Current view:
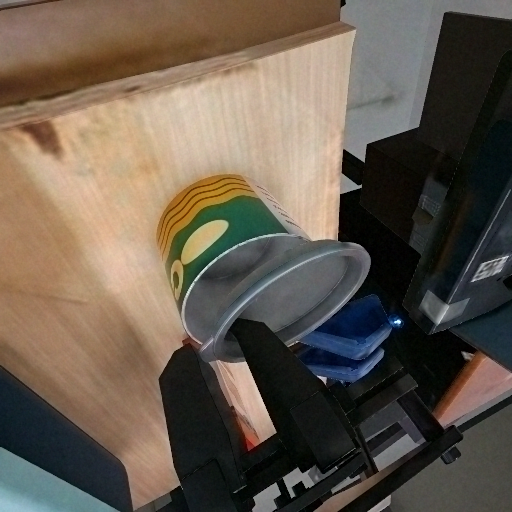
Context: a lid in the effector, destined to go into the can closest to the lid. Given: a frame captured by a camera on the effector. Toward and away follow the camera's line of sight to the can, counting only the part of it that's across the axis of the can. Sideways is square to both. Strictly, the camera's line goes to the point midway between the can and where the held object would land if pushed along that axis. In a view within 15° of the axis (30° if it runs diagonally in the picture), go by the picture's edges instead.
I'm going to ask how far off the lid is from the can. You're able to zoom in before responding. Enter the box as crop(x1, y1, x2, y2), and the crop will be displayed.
crop(100, 80, 380, 360)
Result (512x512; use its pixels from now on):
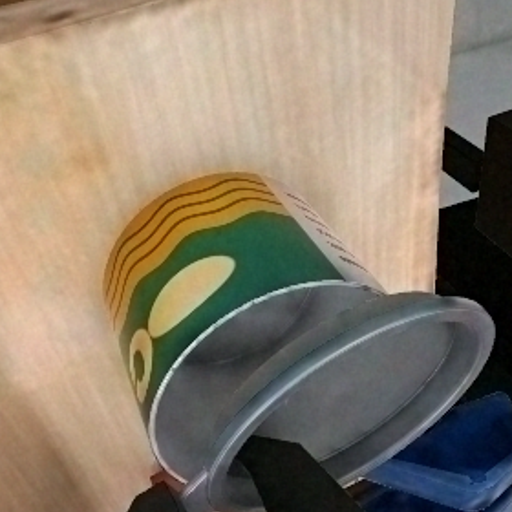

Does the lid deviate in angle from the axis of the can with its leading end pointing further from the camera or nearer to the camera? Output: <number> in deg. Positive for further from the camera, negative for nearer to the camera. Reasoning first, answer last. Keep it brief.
If it were straight, the lid would be seen about 54° from end-on
It's seen about 67° from end-on
Its tail end leans 67 - 54 = 13° further from the camera, so its leading end points nearer to the camera
So: -13

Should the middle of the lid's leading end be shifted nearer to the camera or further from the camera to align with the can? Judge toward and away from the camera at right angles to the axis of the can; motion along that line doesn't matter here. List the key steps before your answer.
Leading end at (336, 390), can at (289, 398)
Gap along the axis ≈ 9.3 mm
Pushed straight in, it lands at (317, 362)
Its miss has a component of 16.5 px nearer to the camera
Scale that way ≈ 2.8 px/mm
Offset = 16.5 / 2.8 = 5.9 mm
So: further

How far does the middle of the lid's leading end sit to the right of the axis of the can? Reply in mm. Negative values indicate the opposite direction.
+9.5

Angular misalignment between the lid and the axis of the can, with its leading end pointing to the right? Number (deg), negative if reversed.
-1

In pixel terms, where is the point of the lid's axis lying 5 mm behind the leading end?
(348, 409)

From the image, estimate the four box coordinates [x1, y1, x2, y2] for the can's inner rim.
[156, 285, 408, 490]

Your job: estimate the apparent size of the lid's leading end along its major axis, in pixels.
282 px

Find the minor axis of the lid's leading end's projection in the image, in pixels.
112 px

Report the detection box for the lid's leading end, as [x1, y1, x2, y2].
[208, 290, 451, 472]

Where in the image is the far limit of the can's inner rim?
(330, 459)

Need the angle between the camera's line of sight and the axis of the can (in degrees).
52°

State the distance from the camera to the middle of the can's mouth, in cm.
14.3 cm
